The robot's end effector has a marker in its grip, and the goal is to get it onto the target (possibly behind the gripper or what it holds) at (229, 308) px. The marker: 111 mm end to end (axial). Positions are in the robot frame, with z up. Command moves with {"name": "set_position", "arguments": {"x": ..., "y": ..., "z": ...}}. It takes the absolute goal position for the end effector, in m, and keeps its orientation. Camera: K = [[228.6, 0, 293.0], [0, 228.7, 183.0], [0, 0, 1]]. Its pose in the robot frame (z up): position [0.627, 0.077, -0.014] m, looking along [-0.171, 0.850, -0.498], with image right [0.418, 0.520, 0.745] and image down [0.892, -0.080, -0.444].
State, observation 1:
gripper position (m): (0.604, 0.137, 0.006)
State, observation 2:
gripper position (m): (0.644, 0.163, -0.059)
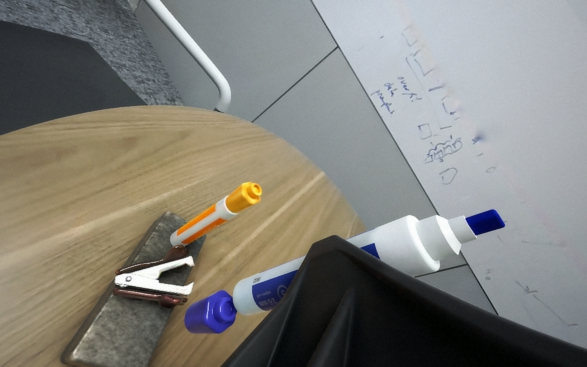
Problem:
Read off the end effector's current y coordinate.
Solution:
0.163 m

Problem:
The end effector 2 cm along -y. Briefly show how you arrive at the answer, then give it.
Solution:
Now at (0.644, 0.163, -0.059)
Move by (0.000, -0.020, 0.000)
x: 0.644 + 0.000 = 0.644
y: 0.163 - 0.020 = 0.143
z: -0.059 + 0.000 = -0.059
=> {"name": "set_position", "arguments": {"x": 0.644, "y": 0.143, "z": -0.059}}

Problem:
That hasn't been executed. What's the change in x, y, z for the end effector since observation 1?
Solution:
(0.040, 0.026, -0.065)
